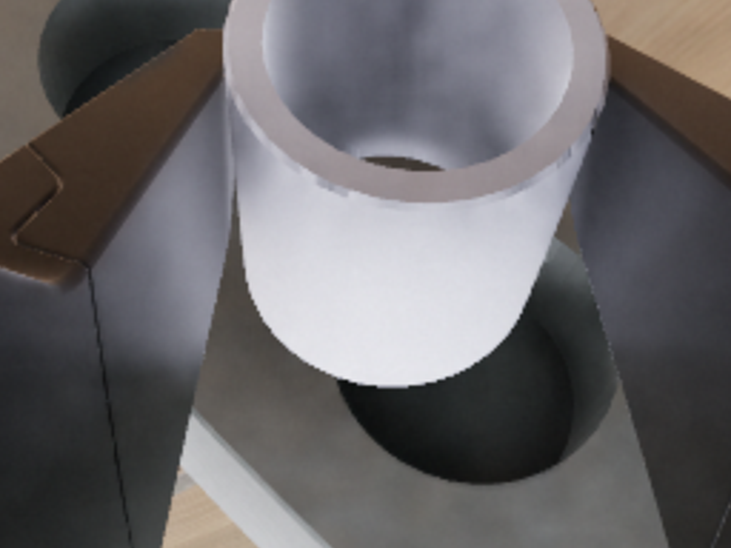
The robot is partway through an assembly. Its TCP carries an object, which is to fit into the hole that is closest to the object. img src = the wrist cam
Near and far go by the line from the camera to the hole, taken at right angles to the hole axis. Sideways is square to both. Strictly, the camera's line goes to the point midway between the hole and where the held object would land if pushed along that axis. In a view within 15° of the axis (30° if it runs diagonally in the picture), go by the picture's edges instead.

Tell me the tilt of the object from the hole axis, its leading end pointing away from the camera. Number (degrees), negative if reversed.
-1
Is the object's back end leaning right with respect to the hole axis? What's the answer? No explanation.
no
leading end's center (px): x=389, y=252
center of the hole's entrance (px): x=478, y=341
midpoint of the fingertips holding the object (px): x=385, y=82
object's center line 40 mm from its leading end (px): x=418, y=42
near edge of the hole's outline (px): x=427, y=474
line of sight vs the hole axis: 23°
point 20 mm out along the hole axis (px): x=511, y=281
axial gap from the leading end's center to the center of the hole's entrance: 19 mm
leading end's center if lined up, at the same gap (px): x=509, y=285
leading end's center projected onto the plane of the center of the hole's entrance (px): x=372, y=312
